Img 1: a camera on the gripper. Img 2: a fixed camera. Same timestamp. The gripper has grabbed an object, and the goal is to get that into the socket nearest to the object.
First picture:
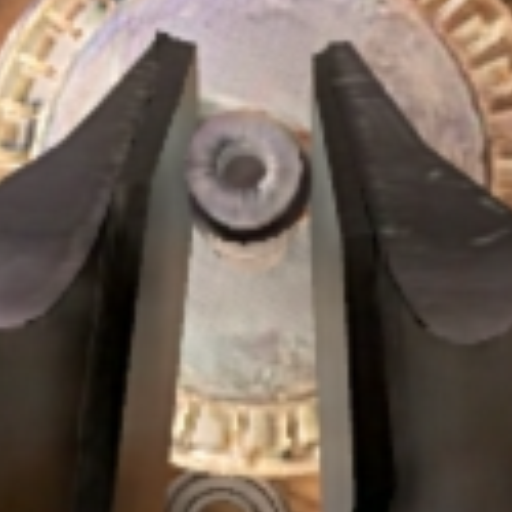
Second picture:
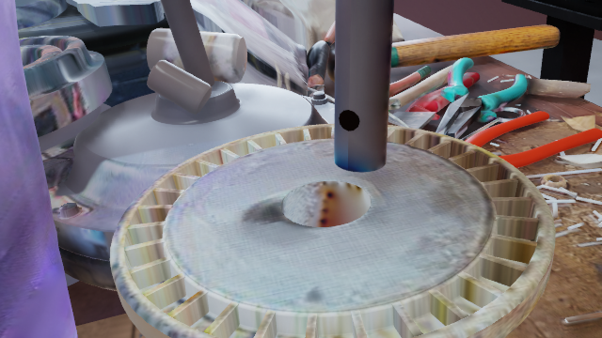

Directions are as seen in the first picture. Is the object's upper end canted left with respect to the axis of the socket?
No
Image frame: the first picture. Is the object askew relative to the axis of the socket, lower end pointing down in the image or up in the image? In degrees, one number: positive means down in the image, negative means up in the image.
-1
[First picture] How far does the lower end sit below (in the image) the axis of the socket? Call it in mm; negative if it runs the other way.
14.6
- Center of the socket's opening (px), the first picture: [259, 174]
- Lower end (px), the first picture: [251, 237]
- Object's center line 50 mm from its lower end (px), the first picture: [249, 216]
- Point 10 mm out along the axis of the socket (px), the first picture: [255, 168]
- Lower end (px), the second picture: [359, 162]
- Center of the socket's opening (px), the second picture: [325, 202]
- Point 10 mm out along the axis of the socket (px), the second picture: [323, 173]
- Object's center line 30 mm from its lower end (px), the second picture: [363, 51]
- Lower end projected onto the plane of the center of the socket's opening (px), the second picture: [362, 218]
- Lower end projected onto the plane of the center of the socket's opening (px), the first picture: [259, 243]
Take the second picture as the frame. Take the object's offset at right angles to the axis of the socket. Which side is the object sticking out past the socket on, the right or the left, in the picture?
right
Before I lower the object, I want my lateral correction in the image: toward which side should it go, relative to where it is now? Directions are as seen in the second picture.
The left.
